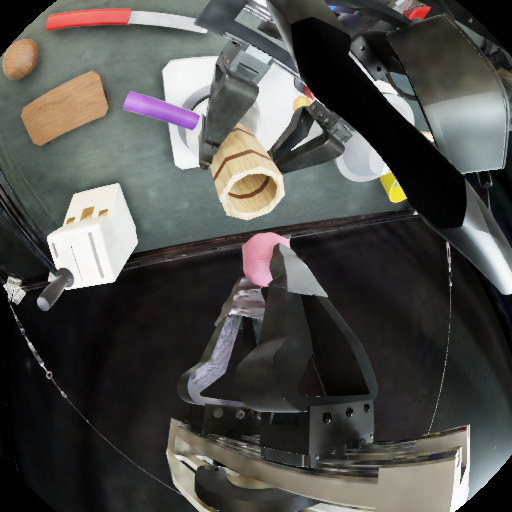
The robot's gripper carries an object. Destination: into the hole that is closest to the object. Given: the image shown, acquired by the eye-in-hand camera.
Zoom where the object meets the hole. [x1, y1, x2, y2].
[160, 80, 360, 280]
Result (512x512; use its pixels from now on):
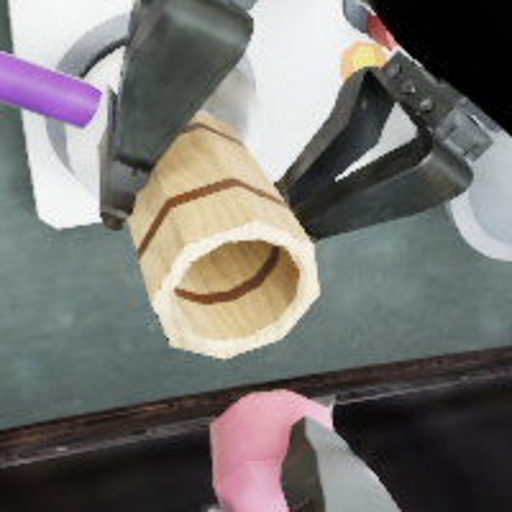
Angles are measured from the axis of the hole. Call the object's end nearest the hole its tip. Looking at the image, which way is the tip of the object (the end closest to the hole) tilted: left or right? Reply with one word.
right
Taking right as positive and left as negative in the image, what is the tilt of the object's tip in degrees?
12°
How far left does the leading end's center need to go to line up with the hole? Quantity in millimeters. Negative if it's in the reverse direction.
-4.4
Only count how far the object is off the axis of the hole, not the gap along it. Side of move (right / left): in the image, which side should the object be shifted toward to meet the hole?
Right
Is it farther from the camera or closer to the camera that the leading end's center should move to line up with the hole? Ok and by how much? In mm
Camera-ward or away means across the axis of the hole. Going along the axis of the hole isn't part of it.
closer, 11.2 mm
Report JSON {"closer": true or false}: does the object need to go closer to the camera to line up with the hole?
{"closer": true}
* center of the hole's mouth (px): (239, 297)
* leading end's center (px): (269, 415)
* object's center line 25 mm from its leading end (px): (281, 509)
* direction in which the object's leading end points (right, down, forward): [-0.07, -0.83, 0.55]
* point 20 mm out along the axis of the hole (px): (263, 351)
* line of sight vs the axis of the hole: 44°
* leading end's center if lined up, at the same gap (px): (276, 381)
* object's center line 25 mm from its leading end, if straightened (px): (305, 505)
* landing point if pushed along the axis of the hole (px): (235, 331)
